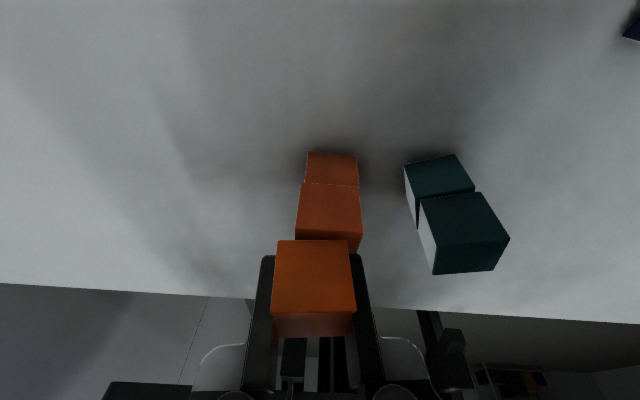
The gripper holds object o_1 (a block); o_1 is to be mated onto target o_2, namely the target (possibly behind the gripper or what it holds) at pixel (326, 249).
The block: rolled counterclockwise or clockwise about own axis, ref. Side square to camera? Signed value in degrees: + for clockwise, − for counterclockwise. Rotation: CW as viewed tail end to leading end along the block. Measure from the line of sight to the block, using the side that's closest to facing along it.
3
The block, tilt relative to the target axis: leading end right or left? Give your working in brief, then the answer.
Leading end at x=311, y=257
20 mm back along its center line: x=312, y=308
If it were straight, that would be at x=307, y=309
The difference has a component of 4.7 px right
At about 2.9 px/mm, that's 4.7 / 2.9 = 1.6 mm
Its tail end leans asin(1.6 / 20) = 5° that way, so its leading end points left
So: left
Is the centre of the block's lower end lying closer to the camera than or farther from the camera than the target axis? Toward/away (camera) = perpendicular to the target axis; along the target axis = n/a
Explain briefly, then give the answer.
Leading end at x=311, y=257, target at x=326, y=249
Gap along the axis ≈ 2.6 mm
Pushed straight on, it lands at x=311, y=252
Its miss has a component of 3.4 px farther from the camera
Scale that way ≈ 1.31 px/mm
Offset = 3.4 / 1.31 = 2.6 mm
So: farther
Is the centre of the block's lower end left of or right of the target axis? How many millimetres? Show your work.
Leading end at x=311, y=257, target at x=326, y=249
Gap along the axis ≈ 2.6 mm
Pushed straight on, it lands at x=311, y=252
Its miss has a component of 14.5 px left
Scale that way ≈ 2.45 px/mm
Offset = 14.5 / 2.45 = 5.9 mm
So: 5.9 mm left
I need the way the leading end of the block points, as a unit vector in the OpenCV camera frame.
[-0.05, -0.70, 0.71]
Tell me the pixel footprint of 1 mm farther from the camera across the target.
1.3
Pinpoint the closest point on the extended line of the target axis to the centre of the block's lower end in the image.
x=326, y=255
